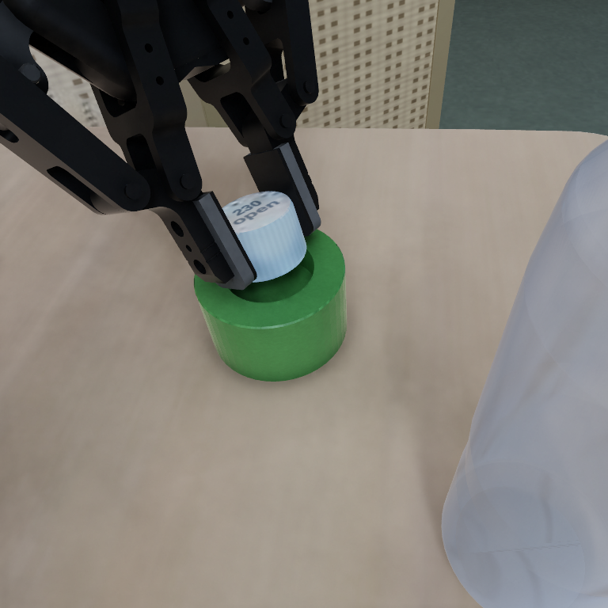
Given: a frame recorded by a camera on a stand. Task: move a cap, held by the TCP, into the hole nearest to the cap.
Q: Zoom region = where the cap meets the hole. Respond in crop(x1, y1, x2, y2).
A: crop(160, 150, 350, 340)
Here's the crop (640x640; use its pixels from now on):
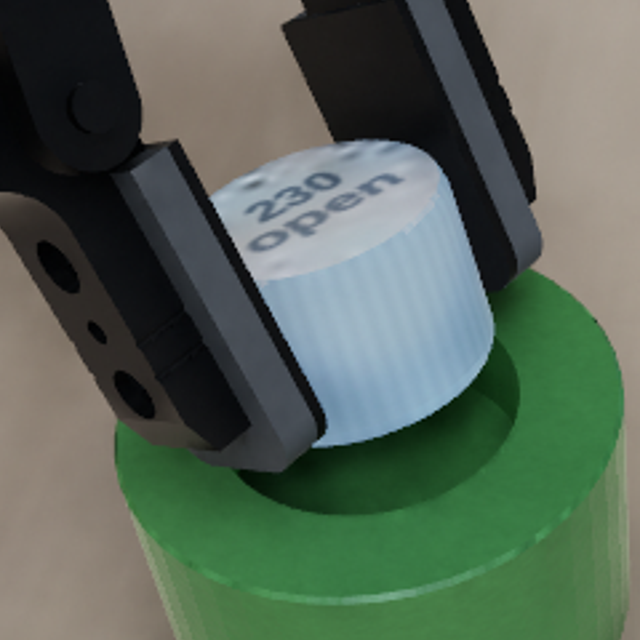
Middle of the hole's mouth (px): (367,401)
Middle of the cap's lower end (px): (362,364)
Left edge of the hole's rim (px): (215,429)
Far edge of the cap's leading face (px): (352,297)
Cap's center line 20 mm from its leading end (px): (314,223)
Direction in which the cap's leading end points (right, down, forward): [0.24, 0.76, 0.61]
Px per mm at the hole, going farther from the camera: 5.5
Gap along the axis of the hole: 5 mm
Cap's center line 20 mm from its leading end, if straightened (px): (337,236)
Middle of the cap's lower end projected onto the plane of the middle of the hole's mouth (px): (368,395)
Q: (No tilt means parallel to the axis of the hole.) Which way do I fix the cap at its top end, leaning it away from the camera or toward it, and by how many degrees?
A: Toward the camera, 11°
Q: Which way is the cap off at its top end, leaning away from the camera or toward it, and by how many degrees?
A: Away from the camera, 11°
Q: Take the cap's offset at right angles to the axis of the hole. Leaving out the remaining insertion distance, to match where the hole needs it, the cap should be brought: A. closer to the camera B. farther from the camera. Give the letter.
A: A
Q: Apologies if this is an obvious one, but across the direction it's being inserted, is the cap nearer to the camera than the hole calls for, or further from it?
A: further
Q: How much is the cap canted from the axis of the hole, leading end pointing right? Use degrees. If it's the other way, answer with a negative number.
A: 7
